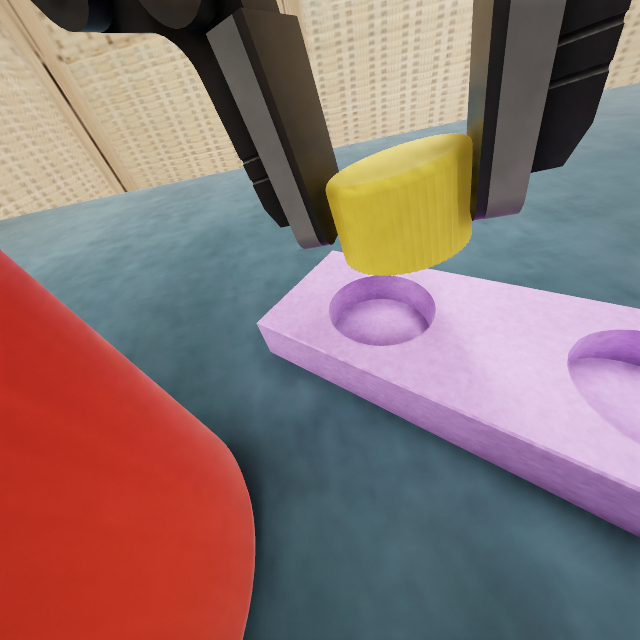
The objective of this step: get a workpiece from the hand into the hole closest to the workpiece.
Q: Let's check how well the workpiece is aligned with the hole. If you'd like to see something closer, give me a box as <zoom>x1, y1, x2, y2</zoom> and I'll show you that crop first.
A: <zoom>280, 130, 550, 400</zoom>
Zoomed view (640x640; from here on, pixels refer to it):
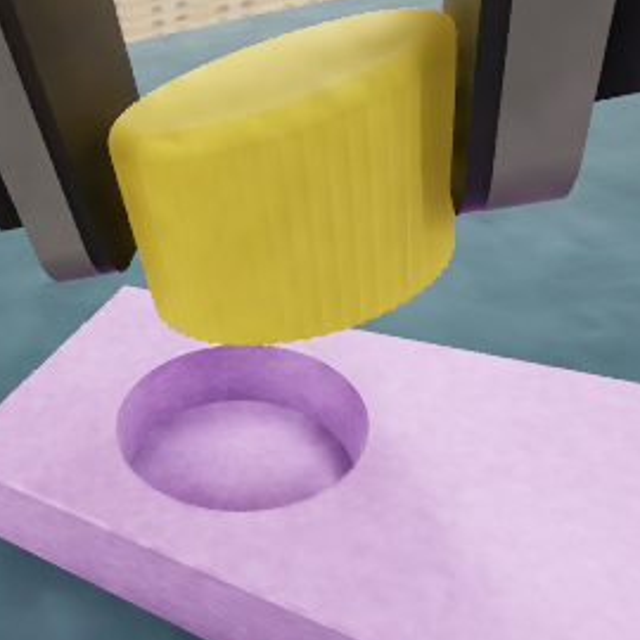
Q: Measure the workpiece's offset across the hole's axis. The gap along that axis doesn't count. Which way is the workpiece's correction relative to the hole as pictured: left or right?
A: Left
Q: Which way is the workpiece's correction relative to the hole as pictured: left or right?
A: Left
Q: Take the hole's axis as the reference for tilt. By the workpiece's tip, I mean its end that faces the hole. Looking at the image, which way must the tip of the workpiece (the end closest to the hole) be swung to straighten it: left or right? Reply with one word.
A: left
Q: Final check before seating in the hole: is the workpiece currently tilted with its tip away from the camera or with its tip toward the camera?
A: It is tilted with its tip 3° toward the camera.
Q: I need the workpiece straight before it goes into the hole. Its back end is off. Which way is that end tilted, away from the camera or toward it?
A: Away from the camera.
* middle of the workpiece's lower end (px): (291, 267)
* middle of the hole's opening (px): (236, 416)
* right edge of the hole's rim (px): (368, 417)
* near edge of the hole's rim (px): (230, 511)
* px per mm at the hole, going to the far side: 5.1
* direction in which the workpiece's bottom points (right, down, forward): [0.33, 0.73, 0.60]
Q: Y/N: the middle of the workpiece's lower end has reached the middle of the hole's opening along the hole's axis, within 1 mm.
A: no
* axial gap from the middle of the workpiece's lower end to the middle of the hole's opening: 21.4 mm
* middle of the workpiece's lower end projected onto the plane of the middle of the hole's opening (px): (281, 417)
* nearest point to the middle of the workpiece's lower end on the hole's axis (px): (235, 269)
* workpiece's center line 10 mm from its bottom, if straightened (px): (297, 169)
